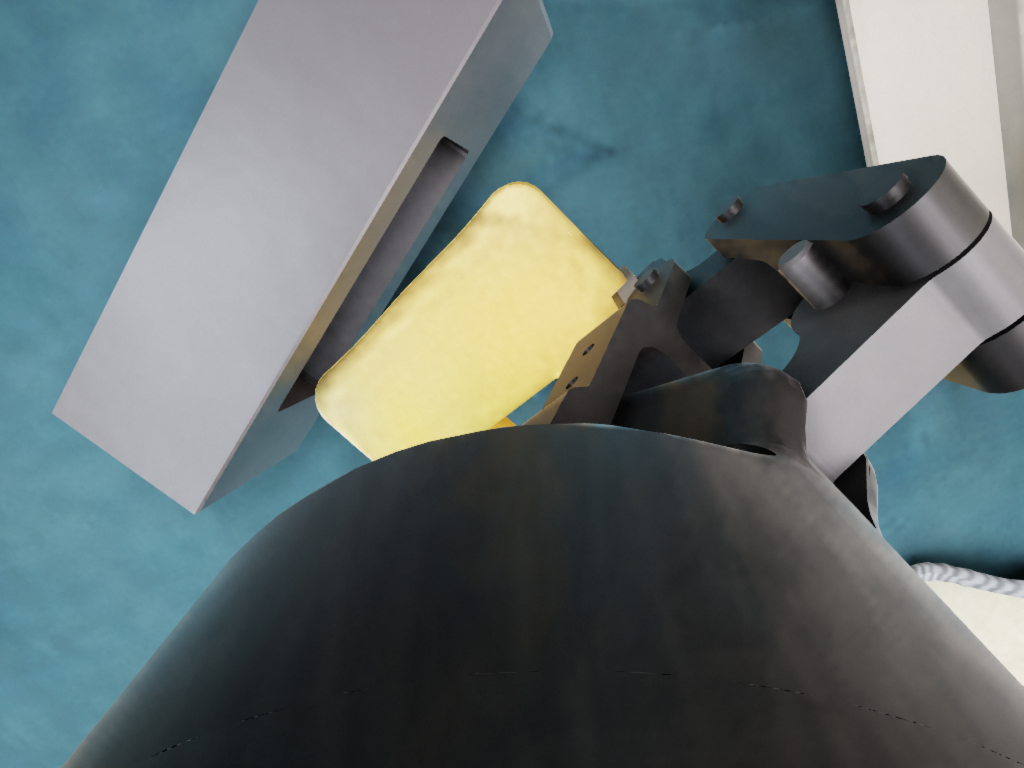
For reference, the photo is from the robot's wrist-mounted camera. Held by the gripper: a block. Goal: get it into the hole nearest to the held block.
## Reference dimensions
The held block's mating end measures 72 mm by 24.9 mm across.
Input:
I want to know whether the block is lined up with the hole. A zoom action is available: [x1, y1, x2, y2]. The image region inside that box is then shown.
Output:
[150, 0, 680, 530]
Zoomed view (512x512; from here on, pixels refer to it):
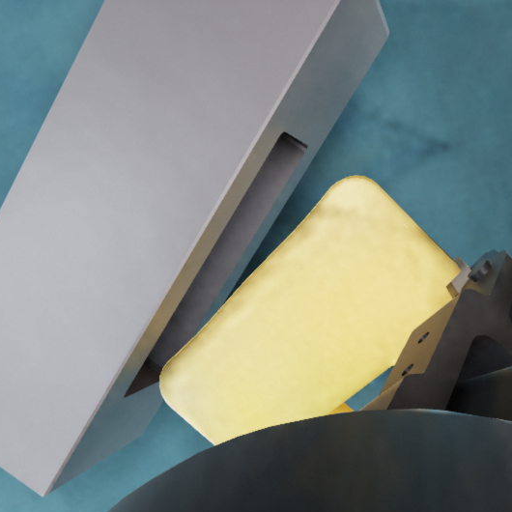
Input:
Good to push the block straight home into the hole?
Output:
Not yet. Swing the block's rear end 8° toward the top of the picture and 11° toward the viewer, pivoting on its leading end. Move the block 4.3 mm toward the bottom of the picture. Then guide it straight in.
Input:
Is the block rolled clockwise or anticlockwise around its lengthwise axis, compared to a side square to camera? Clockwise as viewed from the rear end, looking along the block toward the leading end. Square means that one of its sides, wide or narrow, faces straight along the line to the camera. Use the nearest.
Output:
Anticlockwise
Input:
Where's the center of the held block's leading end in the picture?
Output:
[251, 272]
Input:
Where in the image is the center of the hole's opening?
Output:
[217, 269]
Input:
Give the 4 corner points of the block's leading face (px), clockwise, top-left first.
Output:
[340, 172], [345, 172], [181, 350], [152, 377]
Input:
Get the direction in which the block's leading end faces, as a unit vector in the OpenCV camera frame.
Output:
[-0.72, -0.67, -0.17]
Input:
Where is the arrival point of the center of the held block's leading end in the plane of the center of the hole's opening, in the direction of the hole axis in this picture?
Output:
[227, 255]
